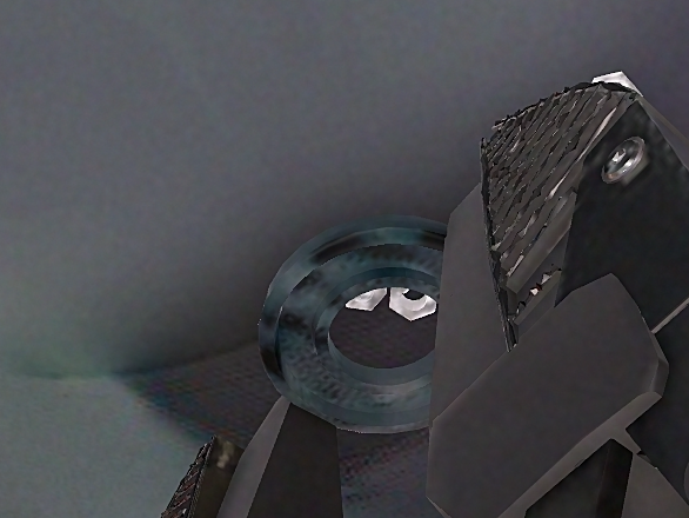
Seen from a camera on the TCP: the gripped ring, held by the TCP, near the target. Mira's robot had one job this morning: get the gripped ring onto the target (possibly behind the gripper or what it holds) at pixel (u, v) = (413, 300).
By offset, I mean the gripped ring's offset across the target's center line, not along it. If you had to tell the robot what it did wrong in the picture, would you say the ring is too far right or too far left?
I'd say it's too far left.

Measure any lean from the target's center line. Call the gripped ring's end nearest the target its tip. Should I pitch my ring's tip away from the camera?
Yes.

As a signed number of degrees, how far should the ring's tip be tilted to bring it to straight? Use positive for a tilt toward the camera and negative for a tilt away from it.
-5.8°

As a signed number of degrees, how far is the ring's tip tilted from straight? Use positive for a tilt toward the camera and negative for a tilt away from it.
+5.8°

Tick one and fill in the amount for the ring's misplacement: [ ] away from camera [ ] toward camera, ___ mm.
Away from camera, 2 mm

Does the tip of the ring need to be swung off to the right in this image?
Yes.

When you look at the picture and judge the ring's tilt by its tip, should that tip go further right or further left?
The tip should go further right.
